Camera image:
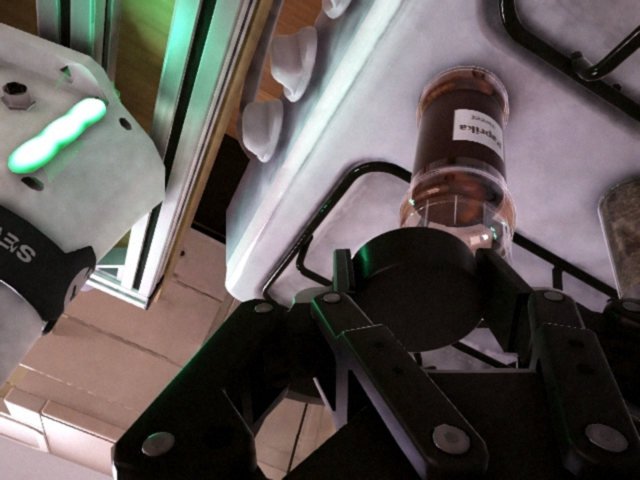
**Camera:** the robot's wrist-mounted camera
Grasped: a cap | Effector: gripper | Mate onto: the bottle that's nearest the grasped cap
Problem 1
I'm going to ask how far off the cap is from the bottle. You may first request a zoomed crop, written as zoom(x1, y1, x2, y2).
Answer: zoom(270, 70, 580, 380)
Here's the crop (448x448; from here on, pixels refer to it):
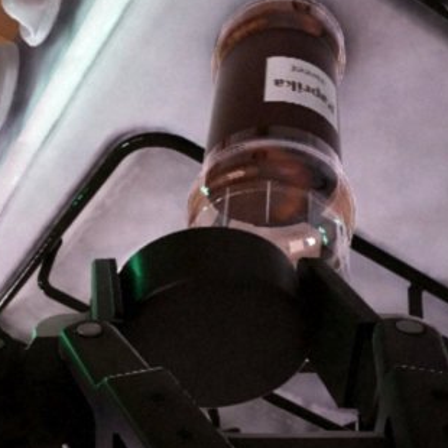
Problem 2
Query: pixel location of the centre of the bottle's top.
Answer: (264, 276)
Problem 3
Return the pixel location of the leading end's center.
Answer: (203, 298)
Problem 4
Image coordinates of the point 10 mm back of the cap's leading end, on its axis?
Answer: (207, 325)
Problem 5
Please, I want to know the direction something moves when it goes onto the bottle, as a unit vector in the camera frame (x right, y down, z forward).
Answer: [0.23, -0.73, 0.64]
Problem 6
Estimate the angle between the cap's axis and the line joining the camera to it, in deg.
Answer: 45
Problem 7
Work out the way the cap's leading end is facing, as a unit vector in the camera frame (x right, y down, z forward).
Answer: [0.04, -0.64, 0.77]
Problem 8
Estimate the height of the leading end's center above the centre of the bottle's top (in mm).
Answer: 11
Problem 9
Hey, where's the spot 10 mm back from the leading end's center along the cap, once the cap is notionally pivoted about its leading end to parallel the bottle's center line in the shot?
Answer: (199, 328)
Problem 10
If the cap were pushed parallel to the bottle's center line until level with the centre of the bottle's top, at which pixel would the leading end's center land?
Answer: (207, 268)
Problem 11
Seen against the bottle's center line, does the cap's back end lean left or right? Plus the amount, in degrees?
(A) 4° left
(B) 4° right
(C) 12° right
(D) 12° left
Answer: C
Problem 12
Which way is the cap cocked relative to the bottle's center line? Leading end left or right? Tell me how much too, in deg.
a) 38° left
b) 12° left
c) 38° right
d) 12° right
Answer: b
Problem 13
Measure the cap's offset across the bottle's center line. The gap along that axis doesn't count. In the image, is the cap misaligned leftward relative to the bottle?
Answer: Yes
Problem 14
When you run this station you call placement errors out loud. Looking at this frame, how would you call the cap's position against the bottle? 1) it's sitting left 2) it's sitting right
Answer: 1
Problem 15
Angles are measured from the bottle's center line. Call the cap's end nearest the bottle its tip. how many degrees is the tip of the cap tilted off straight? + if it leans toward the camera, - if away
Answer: -8°
